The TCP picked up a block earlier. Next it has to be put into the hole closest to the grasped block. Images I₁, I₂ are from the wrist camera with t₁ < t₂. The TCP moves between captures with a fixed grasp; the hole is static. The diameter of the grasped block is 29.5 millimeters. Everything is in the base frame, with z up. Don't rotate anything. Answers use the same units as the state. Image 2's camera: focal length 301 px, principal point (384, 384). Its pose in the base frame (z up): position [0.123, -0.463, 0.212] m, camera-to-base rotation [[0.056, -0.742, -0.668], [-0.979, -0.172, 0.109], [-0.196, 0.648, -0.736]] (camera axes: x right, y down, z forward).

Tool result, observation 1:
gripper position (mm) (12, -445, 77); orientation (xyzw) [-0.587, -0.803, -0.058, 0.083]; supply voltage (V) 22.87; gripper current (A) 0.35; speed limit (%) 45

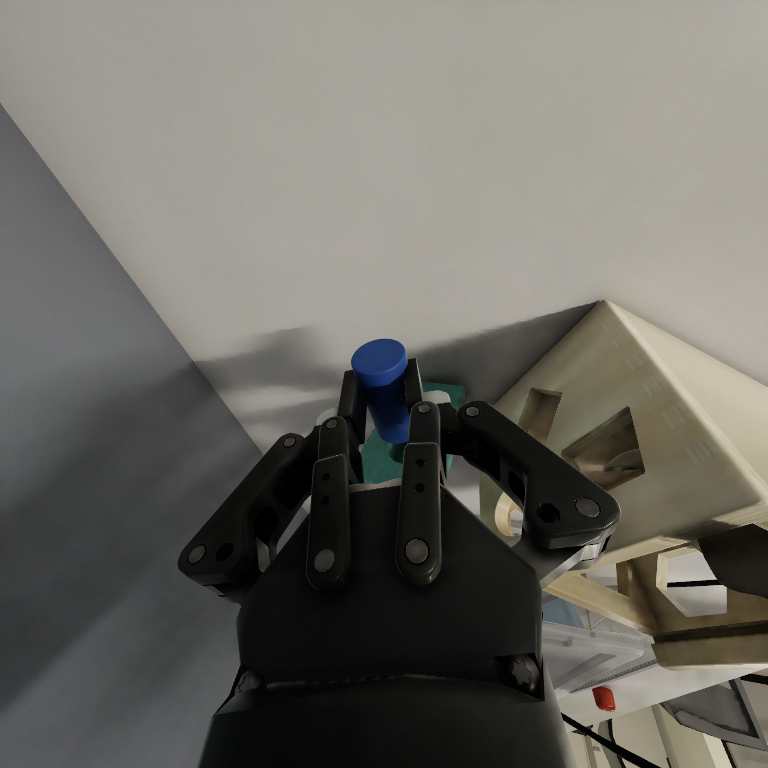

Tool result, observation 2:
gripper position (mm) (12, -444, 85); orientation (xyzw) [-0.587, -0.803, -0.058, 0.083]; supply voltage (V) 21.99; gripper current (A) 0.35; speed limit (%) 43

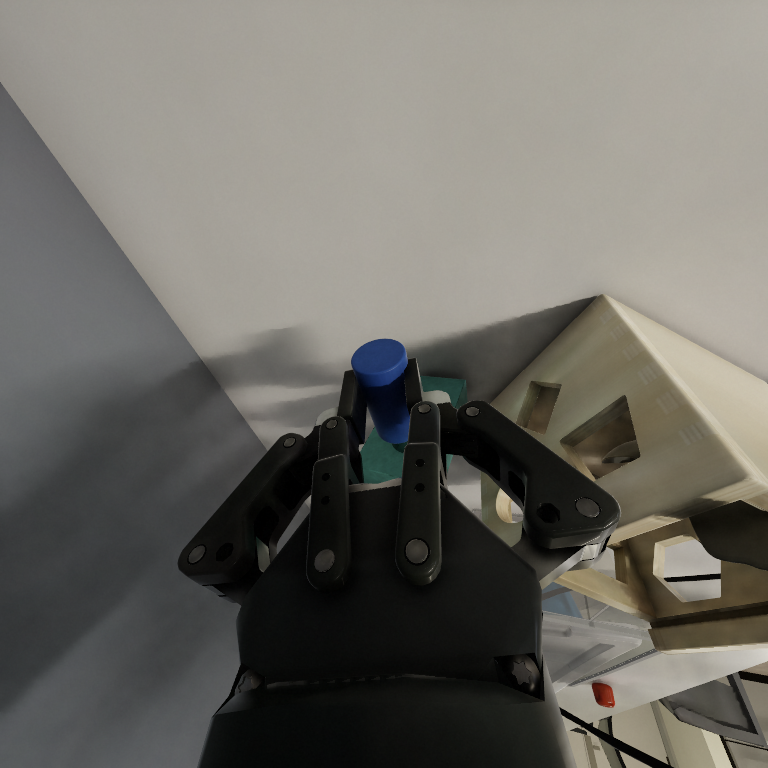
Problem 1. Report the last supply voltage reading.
21.99 V
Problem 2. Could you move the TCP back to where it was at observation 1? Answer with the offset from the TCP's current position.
(0, -1, -8)
